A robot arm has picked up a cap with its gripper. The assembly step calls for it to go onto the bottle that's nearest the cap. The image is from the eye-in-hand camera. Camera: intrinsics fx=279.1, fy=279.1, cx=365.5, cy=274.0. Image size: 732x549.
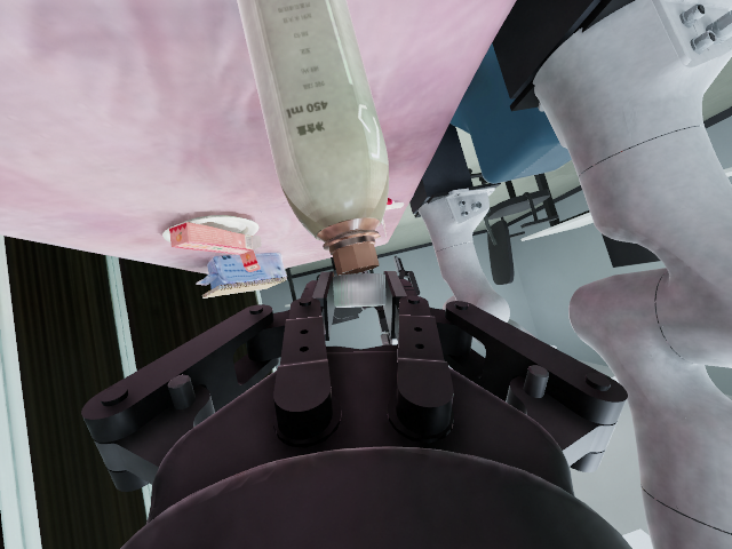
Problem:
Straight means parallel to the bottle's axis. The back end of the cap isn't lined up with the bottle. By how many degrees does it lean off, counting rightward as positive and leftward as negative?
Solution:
-12°

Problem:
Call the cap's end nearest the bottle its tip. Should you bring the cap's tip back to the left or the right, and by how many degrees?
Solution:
The left, 12°

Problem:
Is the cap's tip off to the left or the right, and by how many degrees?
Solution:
The right, 12°
